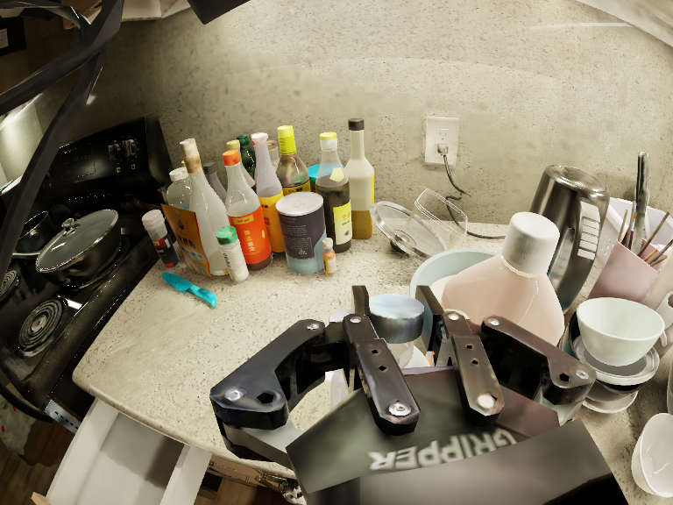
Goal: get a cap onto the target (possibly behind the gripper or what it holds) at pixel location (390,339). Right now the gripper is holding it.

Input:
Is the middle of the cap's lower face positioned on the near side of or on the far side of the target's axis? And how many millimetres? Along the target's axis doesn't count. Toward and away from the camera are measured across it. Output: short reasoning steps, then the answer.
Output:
Lower end at (392, 328), target at (390, 339)
Gap along the axis ≈ 6.8 mm
Pushed straight on, it lands at (391, 336)
Its miss has a component of 3.3 px to the far side
Scale that way ≈ 1.44 px/mm
Offset = 3.3 / 1.44 = 2.3 mm
Answer: 2.3 mm to the far side
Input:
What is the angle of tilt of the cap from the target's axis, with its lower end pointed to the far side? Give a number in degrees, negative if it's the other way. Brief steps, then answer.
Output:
If it were straight, the cap would be seen about 38° from end-on
It's seen about 62° from end-on
Its tail end leans 62 - 38 = 24° to the far side, so its lower end points to the near side
Answer: -24
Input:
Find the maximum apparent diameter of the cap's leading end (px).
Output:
60
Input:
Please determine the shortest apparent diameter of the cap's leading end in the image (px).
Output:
28
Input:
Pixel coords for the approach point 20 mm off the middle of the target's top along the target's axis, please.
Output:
(393, 316)
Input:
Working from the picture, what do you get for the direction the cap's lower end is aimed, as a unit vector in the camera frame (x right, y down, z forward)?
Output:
[-0.02, 0.97, 0.24]
